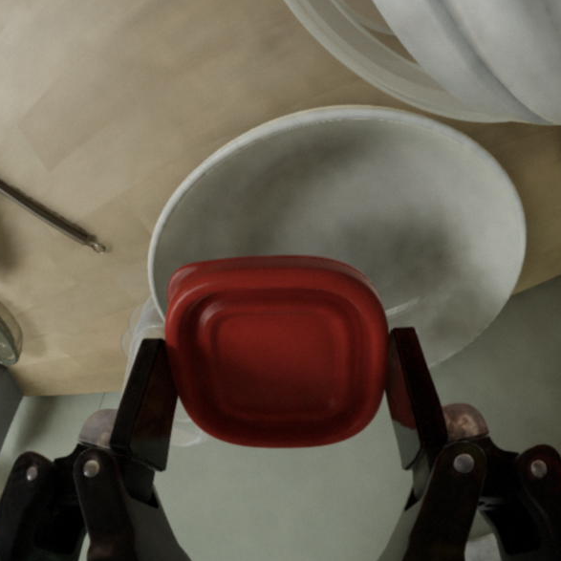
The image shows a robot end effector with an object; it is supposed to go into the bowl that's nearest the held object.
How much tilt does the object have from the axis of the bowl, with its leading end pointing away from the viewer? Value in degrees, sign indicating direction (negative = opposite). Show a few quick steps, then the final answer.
If it were straight, the object would be seen about 58° from end-on
It's seen about 32° from end-on
Its tail end leans 58 - 32 = 26° toward the viewer, so its leading end points away from the viewer
Answer: 26
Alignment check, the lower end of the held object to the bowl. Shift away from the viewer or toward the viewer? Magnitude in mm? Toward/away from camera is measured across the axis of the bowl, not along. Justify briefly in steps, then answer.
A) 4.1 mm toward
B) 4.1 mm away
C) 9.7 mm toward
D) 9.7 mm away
Leading end at (274, 353), bowl at (346, 310)
Gap along the axis ≈ 19.5 mm
Pushed straight in, it lands at (276, 307)
Its miss has a component of 7.2 px toward the viewer
Scale that way ≈ 1.75 px/mm
Offset = 7.2 / 1.75 = 4.1 mm
Answer: B
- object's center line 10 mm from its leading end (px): (272, 371)
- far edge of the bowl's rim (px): (340, 392)
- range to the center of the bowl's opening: 12.1 cm
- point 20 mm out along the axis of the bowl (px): (353, 356)
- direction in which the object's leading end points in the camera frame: [0.01, -0.24, 0.97]
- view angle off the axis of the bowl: 51 degrees
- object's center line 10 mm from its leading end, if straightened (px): (273, 380)
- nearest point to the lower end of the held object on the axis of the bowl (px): (352, 355)
